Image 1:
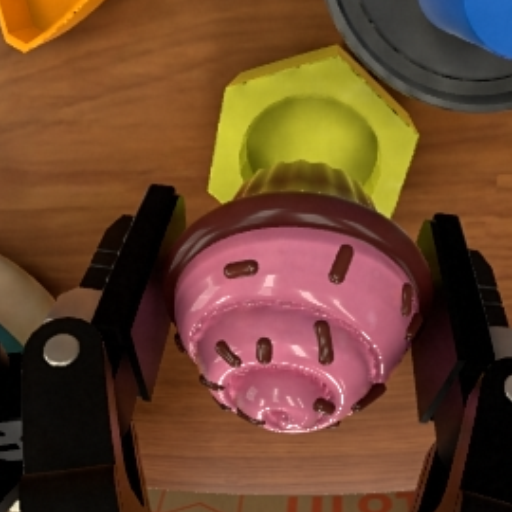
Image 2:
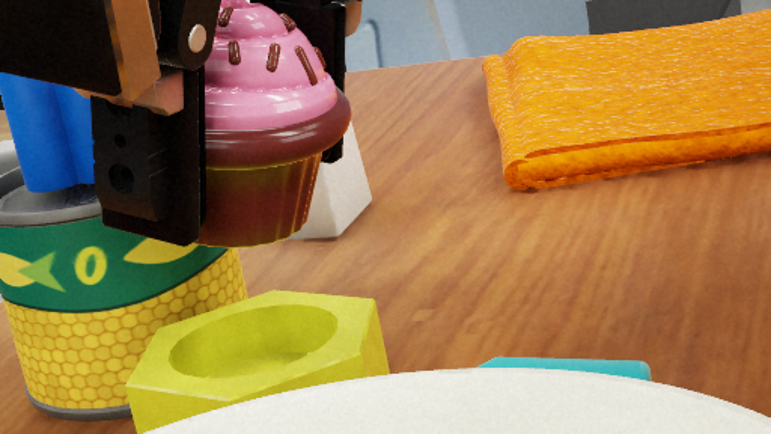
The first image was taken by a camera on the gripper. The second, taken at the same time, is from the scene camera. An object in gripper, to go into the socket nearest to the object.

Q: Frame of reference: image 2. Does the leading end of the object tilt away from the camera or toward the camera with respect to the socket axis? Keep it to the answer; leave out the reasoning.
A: Away
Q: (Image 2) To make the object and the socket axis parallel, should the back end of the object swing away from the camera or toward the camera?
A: Away
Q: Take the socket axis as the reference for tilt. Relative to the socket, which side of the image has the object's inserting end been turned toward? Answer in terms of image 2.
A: Left
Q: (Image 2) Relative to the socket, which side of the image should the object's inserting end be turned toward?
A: Right
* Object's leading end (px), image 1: (303, 218)
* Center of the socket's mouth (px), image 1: (309, 163)
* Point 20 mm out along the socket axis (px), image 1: (306, 192)
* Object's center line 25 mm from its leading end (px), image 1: (297, 301)
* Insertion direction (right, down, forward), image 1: [0.04, -0.47, 0.88]
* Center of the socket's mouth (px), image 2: (253, 339)
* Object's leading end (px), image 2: (234, 220)
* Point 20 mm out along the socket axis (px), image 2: (235, 260)
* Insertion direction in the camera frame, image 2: [0.18, 0.93, 0.31]
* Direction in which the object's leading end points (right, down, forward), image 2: [-0.03, 0.92, 0.38]
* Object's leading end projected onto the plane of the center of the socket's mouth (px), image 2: (261, 339)
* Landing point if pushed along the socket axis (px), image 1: (309, 171)
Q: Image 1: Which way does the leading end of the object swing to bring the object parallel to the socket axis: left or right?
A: Right
